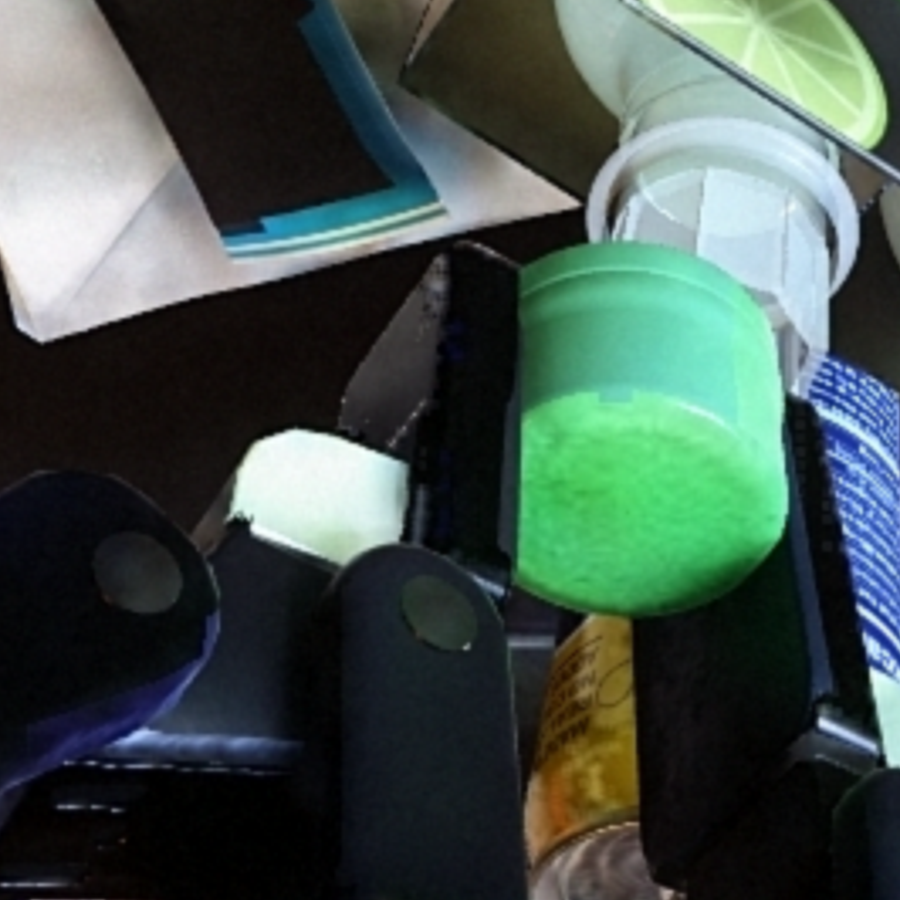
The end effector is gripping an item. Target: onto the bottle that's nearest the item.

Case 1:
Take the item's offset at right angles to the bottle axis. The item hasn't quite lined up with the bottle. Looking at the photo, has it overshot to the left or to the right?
It has overshot to the left.
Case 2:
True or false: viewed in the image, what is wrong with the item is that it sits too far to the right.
False
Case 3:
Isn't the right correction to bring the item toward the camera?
No
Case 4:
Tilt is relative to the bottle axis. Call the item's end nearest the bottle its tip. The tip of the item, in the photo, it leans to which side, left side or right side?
left
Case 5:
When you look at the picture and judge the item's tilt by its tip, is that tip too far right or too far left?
The tip is too far left.
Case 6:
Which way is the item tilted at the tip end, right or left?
Left
